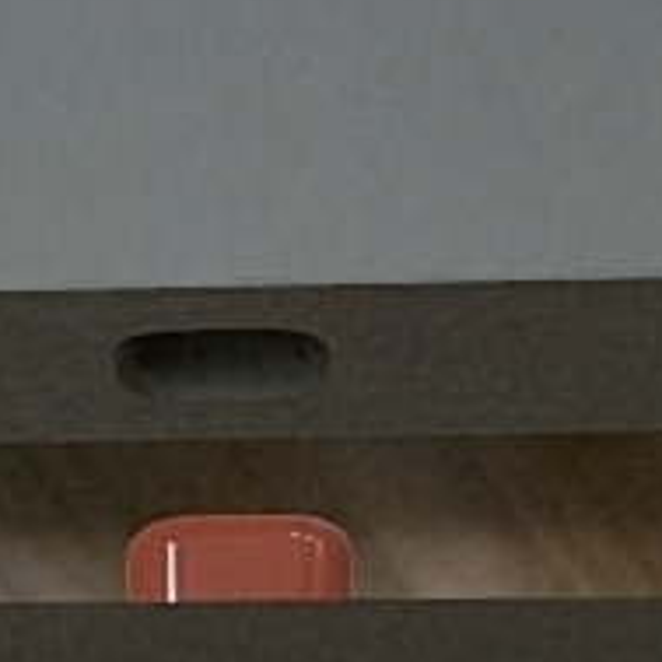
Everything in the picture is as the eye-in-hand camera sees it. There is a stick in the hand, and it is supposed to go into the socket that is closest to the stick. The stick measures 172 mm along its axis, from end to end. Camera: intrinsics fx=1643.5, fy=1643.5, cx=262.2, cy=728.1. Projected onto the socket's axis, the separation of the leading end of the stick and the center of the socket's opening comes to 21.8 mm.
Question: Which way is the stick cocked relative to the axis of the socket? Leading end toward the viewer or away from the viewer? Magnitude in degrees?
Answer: 0 deg
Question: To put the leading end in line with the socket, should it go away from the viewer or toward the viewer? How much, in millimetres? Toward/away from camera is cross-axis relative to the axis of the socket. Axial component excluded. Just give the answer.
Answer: 11.2 mm away
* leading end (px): (240, 526)
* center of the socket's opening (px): (222, 365)
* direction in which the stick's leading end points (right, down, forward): [-0.01, -0.96, 0.26]
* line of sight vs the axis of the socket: 63 deg
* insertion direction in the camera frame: [-0.01, -0.97, 0.26]
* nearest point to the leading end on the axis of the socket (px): (222, 570)
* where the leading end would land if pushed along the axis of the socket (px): (239, 309)
